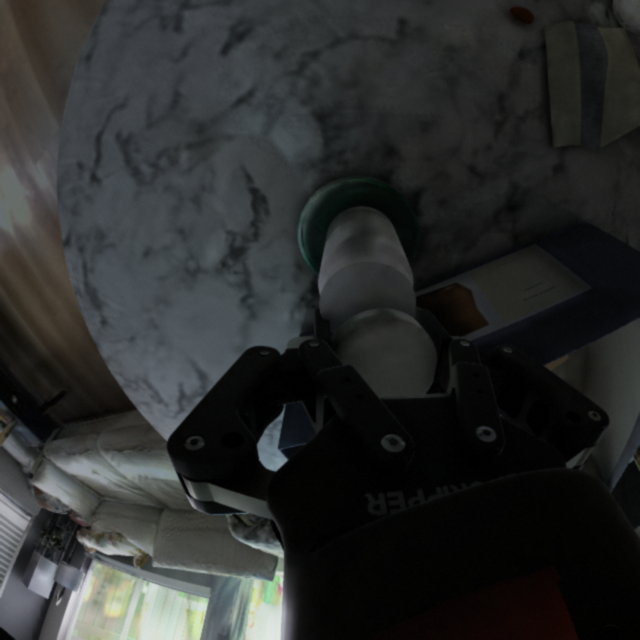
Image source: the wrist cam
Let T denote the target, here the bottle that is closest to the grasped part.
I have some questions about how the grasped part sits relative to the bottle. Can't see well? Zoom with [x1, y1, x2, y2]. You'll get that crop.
[220, 160, 510, 450]
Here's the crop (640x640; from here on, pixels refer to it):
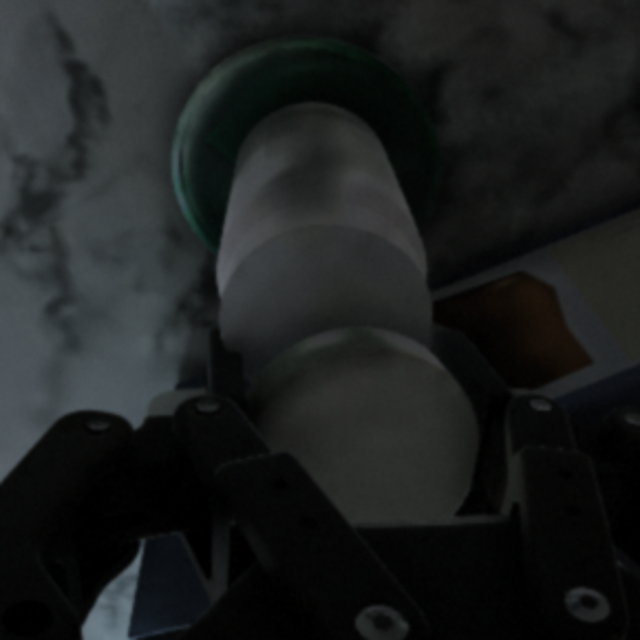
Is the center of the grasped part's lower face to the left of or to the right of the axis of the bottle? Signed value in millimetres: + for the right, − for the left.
2.8
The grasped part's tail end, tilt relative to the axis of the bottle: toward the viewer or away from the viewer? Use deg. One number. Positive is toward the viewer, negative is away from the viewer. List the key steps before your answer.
If it were straight, the grasped part would be seen about 41° from end-on
It's seen about 30° from end-on
Its tail end leans 41 - 30 = 11° toward the viewer, so its leading end points away from the viewer
Final answer: 11
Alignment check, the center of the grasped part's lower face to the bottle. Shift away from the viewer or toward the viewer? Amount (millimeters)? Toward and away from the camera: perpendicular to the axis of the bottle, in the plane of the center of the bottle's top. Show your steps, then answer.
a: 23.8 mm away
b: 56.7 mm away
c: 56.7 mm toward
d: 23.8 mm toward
Leading end at [350, 437], bottle at [326, 323]
Gap along the axis ≈ 8.1 mm
Pushed straight on, it lands at [348, 413]
Its miss has a component of 91.6 px away from the viewer
Scale that way ≈ 3.85 px/mm
Offset = 91.6 / 3.85 = 23.8 mm
Final answer: d
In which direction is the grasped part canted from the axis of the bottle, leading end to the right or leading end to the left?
Left
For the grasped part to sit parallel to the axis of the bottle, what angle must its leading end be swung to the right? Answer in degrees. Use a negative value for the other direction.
8
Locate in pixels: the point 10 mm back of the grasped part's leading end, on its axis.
[359, 460]
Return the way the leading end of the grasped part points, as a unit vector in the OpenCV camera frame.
[-0.03, -0.35, 0.93]
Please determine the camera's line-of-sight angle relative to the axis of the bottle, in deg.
32
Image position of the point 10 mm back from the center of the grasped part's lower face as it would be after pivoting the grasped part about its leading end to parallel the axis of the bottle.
[353, 469]
